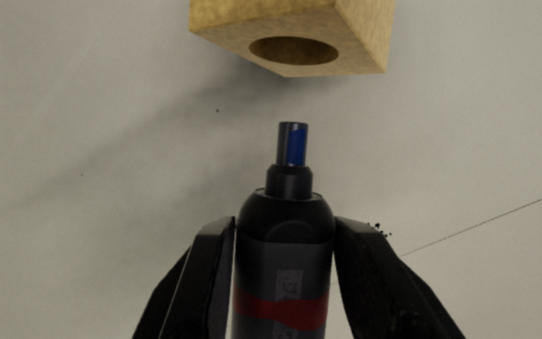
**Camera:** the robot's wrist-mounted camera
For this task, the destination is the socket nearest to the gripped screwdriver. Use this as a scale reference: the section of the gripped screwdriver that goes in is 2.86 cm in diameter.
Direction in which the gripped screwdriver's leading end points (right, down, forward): [0.07, -0.99, -0.12]

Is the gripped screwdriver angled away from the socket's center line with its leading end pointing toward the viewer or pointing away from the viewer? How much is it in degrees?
0°
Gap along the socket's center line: 23.5 mm
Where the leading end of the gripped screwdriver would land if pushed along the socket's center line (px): [300, 51]
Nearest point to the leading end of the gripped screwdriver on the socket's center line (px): [286, 122]
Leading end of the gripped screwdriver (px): [293, 122]
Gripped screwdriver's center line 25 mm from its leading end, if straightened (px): [286, 194]
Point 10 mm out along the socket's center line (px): [290, 83]

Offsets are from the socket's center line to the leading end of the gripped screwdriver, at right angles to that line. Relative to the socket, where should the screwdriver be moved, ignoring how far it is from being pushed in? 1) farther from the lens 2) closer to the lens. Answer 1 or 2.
1

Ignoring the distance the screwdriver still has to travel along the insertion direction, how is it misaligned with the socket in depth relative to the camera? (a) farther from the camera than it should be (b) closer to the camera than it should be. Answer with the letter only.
b

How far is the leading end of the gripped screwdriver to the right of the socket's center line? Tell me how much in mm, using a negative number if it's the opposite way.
+2.4

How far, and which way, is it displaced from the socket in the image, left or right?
2.4 mm right
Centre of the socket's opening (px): [293, 53]

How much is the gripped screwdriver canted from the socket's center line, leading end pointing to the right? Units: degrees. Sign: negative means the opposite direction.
-1
